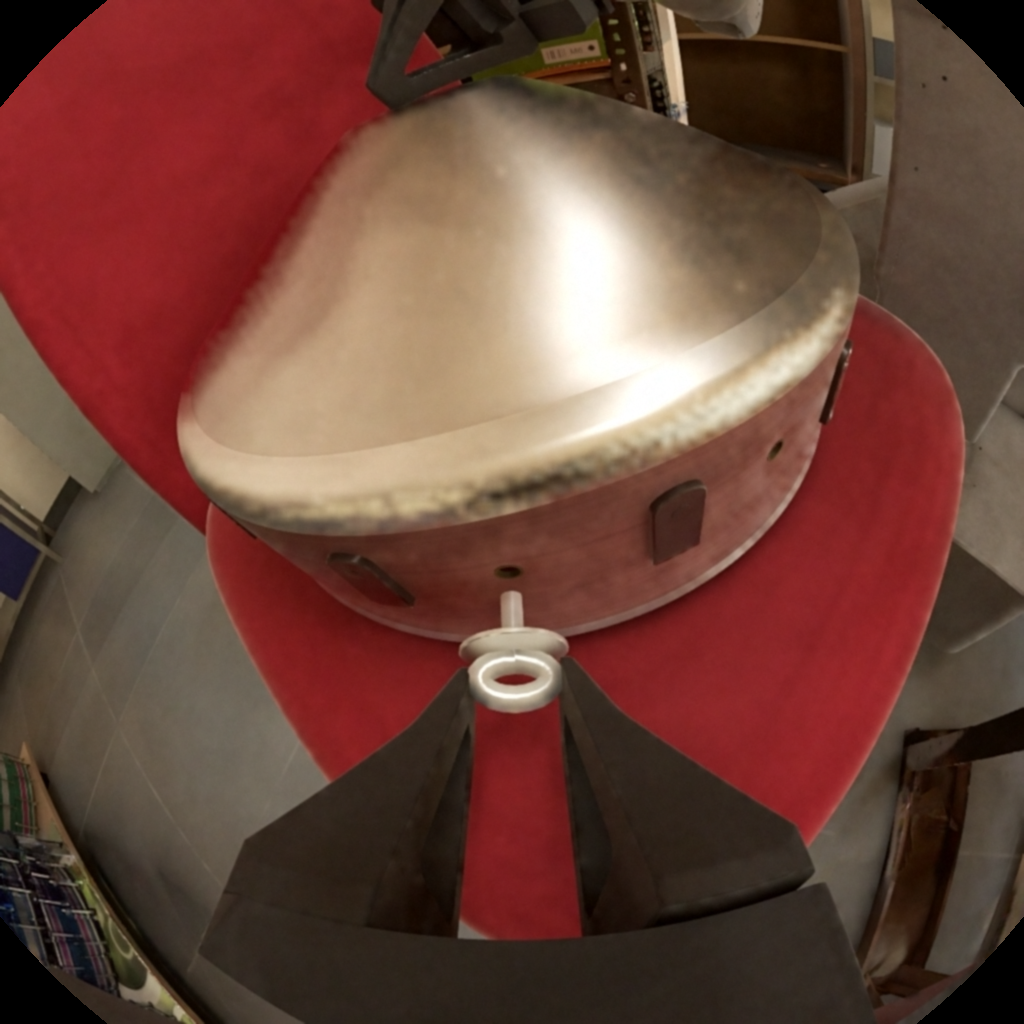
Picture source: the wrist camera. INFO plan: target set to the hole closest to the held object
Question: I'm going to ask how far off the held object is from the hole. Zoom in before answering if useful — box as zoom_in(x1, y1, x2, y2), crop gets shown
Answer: zoom_in(400, 540, 580, 720)
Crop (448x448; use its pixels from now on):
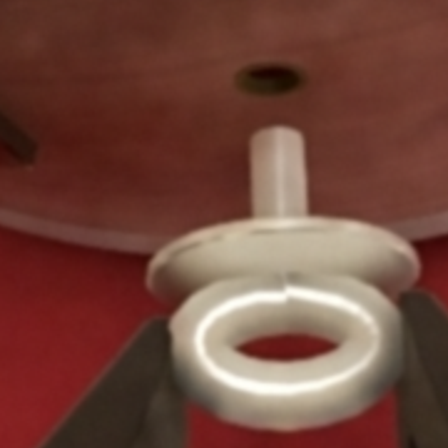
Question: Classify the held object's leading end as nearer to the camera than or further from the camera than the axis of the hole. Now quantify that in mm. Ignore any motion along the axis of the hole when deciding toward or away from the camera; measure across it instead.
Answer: further, 3 mm
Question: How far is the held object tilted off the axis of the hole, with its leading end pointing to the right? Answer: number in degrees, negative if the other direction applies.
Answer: 1
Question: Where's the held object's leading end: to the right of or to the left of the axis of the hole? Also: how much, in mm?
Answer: 0 mm
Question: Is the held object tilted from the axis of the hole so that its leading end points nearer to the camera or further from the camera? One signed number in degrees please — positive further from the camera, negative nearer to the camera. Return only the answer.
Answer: 6
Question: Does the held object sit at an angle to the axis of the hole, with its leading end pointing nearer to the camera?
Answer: no
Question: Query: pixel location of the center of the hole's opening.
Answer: [270, 81]
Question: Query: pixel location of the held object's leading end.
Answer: [276, 139]
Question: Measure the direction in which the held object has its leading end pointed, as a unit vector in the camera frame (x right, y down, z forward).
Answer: [-0.04, -0.77, 0.63]
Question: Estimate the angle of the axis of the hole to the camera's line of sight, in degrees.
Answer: 64°
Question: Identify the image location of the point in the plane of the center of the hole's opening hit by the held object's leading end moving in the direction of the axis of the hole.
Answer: [273, 93]
